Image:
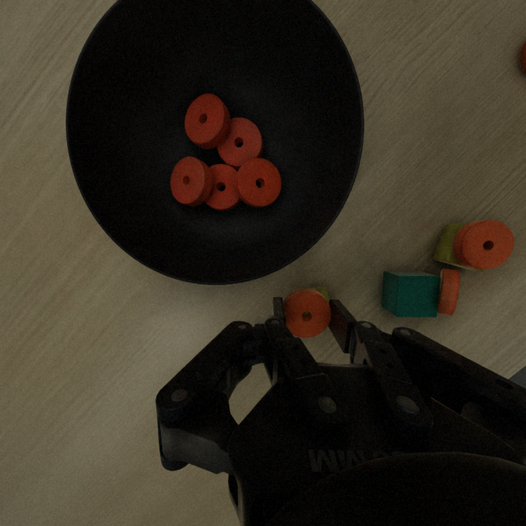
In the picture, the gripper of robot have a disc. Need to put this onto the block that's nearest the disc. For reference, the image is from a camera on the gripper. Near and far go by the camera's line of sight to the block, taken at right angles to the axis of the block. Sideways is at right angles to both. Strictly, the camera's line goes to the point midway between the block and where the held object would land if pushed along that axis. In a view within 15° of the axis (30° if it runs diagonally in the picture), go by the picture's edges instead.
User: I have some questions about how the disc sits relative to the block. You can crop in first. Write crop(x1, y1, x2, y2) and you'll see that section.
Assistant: crop(250, 240, 370, 360)
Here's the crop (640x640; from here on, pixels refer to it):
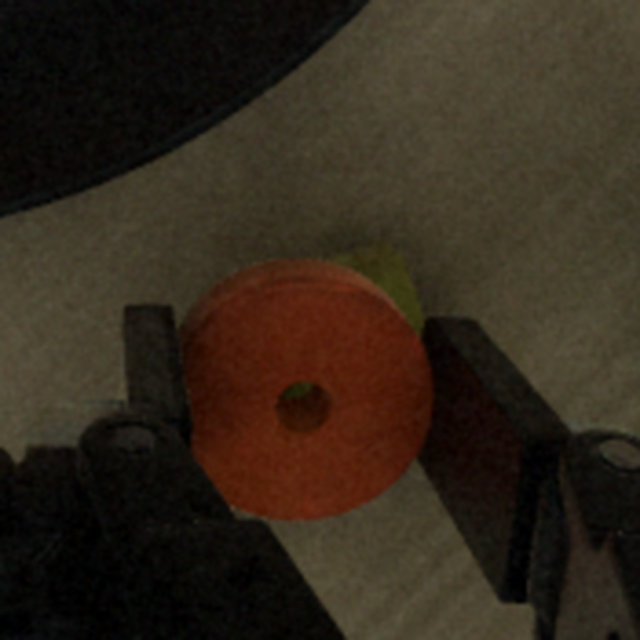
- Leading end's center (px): (289, 373)
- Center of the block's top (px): (338, 367)
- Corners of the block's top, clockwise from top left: (216, 312), (403, 251), (461, 422), (275, 480)
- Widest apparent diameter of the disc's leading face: 253 px
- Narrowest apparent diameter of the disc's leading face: 228 px
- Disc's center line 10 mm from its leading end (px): (302, 405)
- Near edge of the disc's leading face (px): (237, 267)
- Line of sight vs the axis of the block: 21 deg
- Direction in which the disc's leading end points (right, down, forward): [0.00, -0.23, 0.97]
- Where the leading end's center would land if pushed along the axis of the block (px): (272, 333)
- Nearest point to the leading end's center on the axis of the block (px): (362, 411)
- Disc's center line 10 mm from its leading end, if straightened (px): (299, 398)
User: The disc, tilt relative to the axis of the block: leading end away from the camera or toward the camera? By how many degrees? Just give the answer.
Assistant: Toward, 7 deg
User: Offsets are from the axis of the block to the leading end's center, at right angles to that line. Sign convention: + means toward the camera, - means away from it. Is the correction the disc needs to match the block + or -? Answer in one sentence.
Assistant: The correction is -.
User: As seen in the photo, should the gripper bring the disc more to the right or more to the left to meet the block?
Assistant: It should bring it more to the right.
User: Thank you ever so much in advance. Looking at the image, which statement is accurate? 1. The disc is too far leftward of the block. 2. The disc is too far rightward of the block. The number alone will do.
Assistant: 1
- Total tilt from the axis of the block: 7 deg
